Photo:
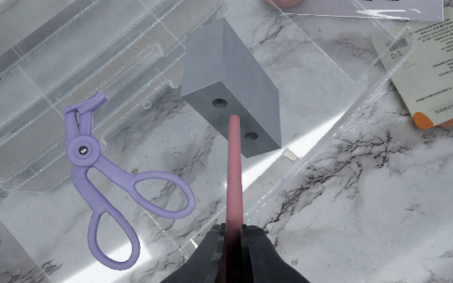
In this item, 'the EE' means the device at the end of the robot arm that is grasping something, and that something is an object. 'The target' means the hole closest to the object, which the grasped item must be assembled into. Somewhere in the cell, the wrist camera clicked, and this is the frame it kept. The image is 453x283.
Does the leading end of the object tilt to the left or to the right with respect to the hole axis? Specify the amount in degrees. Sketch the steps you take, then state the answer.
Leading end at (234, 116)
50 mm back along its center line: (234, 223)
If it were straight, that would be at (231, 223)
The difference has a component of 2.7 px to the right
At about 2.67 px/mm, that's 2.7 / 2.67 = 1.0 mm
Its back end leans asin(1.0 / 50) = 1° that way, so its leading end points to the left
Answer: 1° left
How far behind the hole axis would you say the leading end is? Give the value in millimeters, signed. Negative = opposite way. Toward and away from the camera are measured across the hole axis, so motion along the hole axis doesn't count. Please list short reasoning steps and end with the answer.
Leading end at (234, 116), hole at (219, 103)
Gap along the axis ≈ 5.3 mm
Pushed straight in, it lands at (234, 107)
Its miss has a component of 3.5 px away from the viewer
Scale that way ≈ 1.41 px/mm
Offset = 3.5 / 1.41 = 2.5 mm
Answer: +2.5
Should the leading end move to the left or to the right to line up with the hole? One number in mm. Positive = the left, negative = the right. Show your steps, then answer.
Leading end at (234, 116), hole at (219, 103)
Gap along the axis ≈ 5.3 mm
Pushed straight in, it lands at (234, 107)
Its miss has a component of 14.9 px to the right
Scale that way ≈ 2.24 px/mm
Offset = 14.9 / 2.24 = 6.7 mm
Answer: +6.7
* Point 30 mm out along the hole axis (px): (216, 161)
